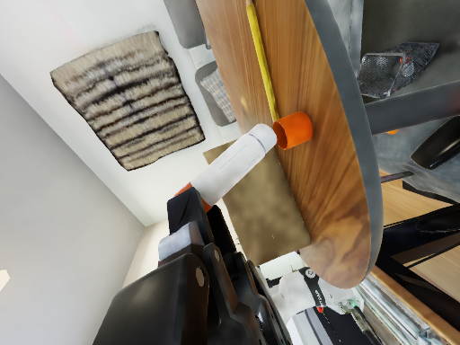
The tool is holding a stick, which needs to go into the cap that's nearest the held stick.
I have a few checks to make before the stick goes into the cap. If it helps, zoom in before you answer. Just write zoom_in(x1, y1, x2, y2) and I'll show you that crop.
zoom_in(160, 50, 300, 190)
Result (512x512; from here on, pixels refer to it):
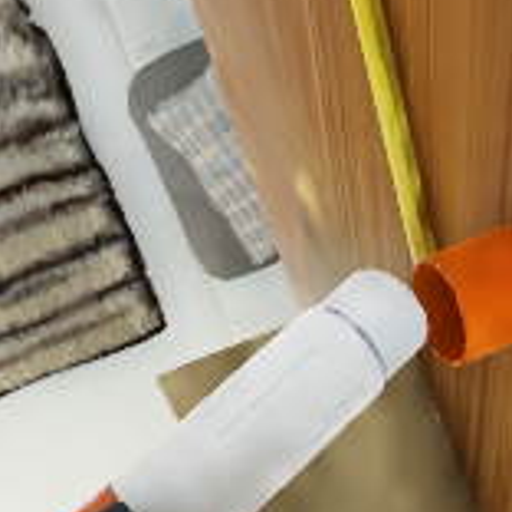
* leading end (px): (393,305)
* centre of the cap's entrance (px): (438,313)
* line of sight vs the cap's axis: 68°
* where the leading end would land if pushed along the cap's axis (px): (426,291)
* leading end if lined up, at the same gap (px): (405,327)

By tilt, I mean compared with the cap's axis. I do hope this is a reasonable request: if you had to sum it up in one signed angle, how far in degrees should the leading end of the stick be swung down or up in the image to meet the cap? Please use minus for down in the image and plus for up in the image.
-20°

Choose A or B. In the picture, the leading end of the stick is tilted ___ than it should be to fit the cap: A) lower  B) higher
B

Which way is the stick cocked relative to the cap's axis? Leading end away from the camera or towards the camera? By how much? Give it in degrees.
away, 13°

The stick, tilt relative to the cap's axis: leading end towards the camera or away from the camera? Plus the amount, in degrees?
away, 13°
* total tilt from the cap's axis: 24°
